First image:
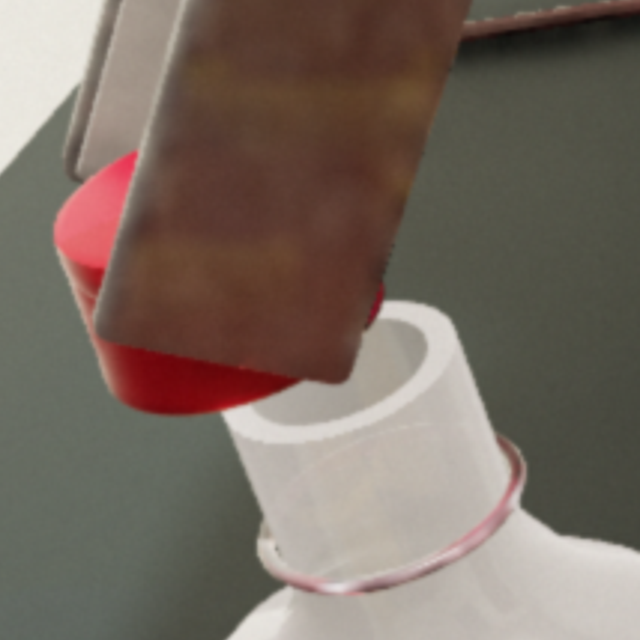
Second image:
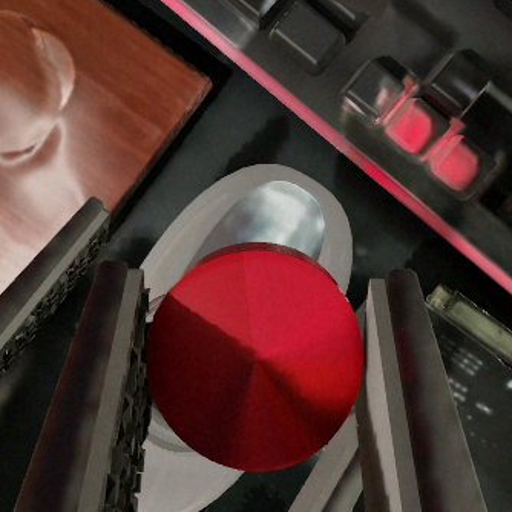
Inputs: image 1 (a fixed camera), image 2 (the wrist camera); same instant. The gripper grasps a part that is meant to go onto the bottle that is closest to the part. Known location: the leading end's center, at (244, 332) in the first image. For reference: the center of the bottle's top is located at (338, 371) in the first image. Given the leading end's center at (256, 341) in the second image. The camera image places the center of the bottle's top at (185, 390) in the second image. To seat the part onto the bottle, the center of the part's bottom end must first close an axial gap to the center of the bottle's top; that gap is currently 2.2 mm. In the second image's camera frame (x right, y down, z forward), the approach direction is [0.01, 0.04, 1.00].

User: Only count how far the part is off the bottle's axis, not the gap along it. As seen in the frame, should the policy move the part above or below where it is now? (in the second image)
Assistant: Below
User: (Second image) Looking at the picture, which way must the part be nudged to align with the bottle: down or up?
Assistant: Down
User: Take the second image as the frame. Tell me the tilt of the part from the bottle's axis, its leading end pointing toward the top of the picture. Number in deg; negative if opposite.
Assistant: 1
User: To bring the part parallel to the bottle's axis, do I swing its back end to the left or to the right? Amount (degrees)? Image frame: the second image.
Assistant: 1 degree left
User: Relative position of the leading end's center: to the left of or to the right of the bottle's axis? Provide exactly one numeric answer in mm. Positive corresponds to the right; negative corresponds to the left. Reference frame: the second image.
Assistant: 11.0
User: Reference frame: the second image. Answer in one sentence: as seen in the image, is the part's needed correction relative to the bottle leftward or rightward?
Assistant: Its needed correction is leftward.
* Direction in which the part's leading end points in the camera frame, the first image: [0.34, 0.81, 0.48]
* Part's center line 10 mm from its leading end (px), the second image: (255, 352)
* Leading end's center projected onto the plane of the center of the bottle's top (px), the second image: (256, 340)
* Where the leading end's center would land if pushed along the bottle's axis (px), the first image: (251, 350)
